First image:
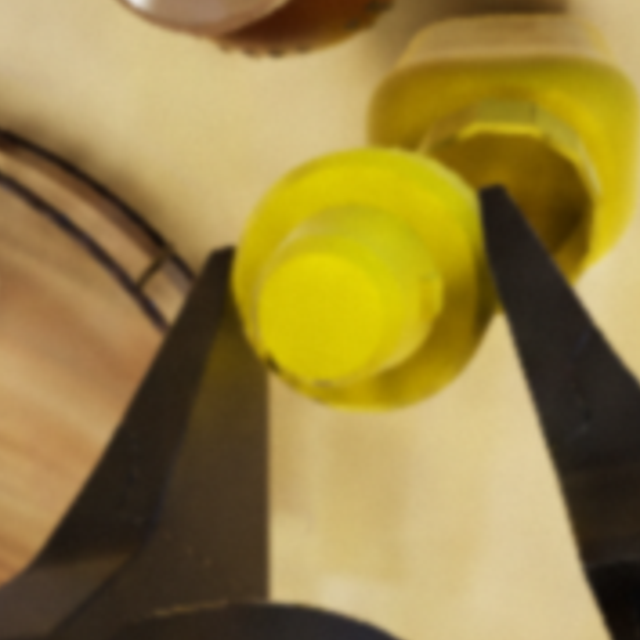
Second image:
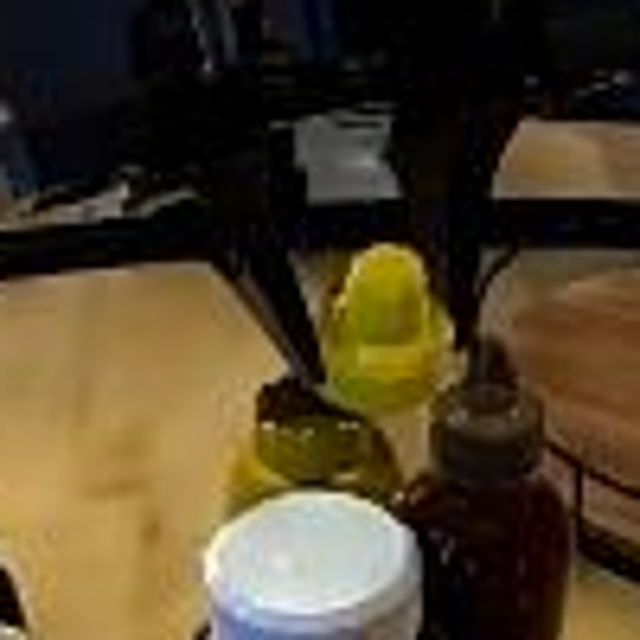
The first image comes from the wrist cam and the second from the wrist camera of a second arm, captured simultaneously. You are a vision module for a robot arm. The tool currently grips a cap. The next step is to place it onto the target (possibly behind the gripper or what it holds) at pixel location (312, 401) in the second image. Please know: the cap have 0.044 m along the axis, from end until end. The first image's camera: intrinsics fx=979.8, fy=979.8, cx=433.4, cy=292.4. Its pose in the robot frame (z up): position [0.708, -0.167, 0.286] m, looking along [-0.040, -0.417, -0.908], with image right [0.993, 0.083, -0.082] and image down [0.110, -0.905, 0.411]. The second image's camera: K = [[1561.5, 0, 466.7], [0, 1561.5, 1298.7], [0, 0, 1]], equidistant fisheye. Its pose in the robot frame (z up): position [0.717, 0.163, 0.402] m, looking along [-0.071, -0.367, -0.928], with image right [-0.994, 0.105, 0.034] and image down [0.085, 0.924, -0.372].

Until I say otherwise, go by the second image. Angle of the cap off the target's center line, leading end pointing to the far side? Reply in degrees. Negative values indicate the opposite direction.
15
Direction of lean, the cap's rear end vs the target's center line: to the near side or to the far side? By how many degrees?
15° to the near side
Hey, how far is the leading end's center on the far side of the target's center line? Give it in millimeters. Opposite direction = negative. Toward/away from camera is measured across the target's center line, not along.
9
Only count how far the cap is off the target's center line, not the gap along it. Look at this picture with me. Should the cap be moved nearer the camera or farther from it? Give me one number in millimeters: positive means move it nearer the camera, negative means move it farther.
+9 mm
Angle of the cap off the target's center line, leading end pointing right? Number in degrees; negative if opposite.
-4
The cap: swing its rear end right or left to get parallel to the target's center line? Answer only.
left
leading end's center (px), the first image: (380, 270)
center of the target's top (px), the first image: (498, 223)
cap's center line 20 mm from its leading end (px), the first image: (357, 288)
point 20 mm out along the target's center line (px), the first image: (495, 269)
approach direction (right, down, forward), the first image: [0.08, -0.41, 0.91]
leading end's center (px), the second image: (376, 364)
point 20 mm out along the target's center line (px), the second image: (310, 346)
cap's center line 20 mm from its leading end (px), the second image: (381, 320)
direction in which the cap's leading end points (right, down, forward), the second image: [-0.12, 0.13, 0.98]
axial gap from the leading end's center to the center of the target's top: 7 mm
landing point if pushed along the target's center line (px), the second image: (376, 382)
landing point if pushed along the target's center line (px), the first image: (385, 255)
